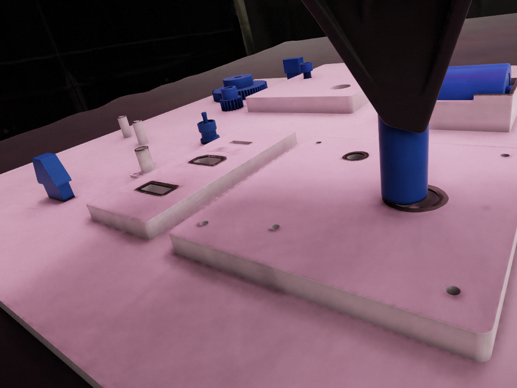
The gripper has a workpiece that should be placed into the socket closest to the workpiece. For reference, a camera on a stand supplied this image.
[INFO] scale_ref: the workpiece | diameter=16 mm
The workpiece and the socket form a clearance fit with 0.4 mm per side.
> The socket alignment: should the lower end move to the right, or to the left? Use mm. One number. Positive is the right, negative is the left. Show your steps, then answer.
Lower end at [403, 193], socket at [413, 196]
Gap along the axis ≈ 2.3 mm
Pushed straight in, it lands at [404, 199]
Its miss has a component of 9.7 px to the left
Scale that way ≈ 2.89 px/mm
Offset = 9.7 / 2.89 = 3.4 mm
Final answer: 3.4
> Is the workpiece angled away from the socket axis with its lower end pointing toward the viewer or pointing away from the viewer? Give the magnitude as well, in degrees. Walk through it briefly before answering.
Lower end at [403, 193]
20 mm back along its center line: [403, 143]
If it were straight, that would be at [402, 142]
The difference has a component of 1.5 px toward the viewer
At about 1.03 px/mm, that's 1.5 / 1.03 = 1.5 mm
Its top leans asin(1.5 / 20) = 4° that way, so its lower end points away from the viewer
Final answer: away, 4°
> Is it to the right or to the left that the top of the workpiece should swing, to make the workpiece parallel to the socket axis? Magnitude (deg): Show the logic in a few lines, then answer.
Lower end at [403, 193]
20 mm back along its center line: [403, 143]
If it were straight, that would be at [402, 142]
The difference has a component of 1.0 px to the right
At about 3.1 px/mm, that's 1.0 / 3.1 = 0.3 mm
Its top leans asin(0.3 / 20) = 1° that way, so its lower end points to the left
Final answer: left, 1°
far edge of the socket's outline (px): [413, 186]
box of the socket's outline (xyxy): [389, 186, 438, 208]
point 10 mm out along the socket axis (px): [413, 172]
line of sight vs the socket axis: 62°
